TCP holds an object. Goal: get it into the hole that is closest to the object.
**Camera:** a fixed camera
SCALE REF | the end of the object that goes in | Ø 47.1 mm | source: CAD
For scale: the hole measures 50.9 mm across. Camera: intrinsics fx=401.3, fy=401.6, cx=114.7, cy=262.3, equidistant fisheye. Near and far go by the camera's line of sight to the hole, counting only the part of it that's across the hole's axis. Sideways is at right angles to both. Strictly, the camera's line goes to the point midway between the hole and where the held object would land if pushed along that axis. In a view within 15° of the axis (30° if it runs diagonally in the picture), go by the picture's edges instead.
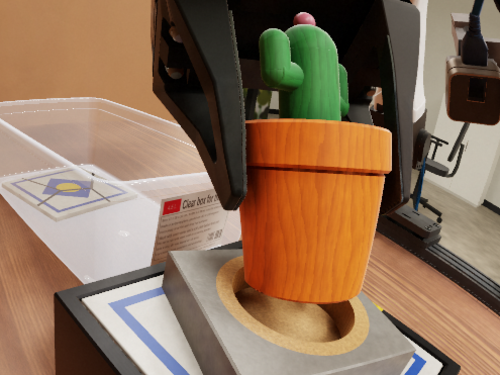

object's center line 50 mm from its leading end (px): (310,144)
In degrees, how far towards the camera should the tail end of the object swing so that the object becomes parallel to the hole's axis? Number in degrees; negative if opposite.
+11
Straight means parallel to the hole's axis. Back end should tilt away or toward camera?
toward
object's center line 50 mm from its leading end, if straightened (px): (345,153)
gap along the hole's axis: 7.7 mm
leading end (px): (302,283)
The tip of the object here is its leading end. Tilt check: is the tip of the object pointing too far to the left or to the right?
right
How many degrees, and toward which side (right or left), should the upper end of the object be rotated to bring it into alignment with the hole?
15° to the right
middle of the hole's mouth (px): (295,297)
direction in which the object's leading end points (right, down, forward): [0.03, 0.97, 0.26]
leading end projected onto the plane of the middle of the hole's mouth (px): (296,300)
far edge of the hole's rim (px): (306,269)
